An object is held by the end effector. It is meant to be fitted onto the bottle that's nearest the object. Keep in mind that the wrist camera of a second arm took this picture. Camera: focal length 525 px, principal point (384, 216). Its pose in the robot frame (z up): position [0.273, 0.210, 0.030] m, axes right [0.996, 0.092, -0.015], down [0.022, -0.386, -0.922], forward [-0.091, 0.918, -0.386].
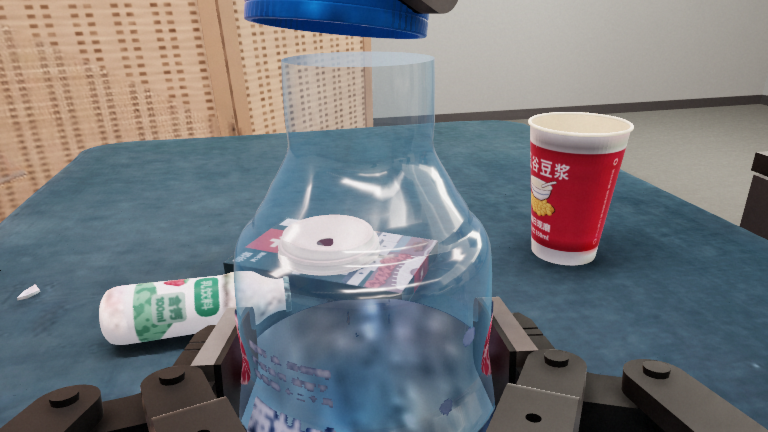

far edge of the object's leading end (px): (337, 34)
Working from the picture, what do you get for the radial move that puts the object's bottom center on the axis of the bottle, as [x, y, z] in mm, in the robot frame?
[5.3, -4.9, 0.0]
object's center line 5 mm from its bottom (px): (338, 5)
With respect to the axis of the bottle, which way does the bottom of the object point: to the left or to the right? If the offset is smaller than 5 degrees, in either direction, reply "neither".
left
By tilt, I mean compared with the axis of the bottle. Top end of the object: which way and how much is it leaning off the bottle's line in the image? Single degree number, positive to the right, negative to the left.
6°
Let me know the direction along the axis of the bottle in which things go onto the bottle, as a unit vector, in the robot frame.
[0.00, 0.00, -1.00]
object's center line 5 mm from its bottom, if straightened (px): (335, 5)
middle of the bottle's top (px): (358, 57)
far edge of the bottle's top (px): (356, 50)
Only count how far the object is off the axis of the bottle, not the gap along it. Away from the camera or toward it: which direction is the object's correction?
Toward the camera.
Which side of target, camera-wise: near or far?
Far.
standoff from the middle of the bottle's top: 6 mm
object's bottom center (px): (336, 29)
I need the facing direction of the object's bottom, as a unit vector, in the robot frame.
[-0.09, -0.14, -0.99]
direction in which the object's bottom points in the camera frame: [-0.09, 0.96, 0.26]
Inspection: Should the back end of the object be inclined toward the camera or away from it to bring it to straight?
The back end should be inclined 7° toward the camera.
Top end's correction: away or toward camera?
toward
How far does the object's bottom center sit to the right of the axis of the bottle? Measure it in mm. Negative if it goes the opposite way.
-4
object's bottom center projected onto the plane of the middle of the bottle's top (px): (338, 55)
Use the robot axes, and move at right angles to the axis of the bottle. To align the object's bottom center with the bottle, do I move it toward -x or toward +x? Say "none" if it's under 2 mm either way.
+x
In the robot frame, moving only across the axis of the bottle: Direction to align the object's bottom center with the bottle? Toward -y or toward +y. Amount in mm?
5 mm -y
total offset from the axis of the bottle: 7 mm
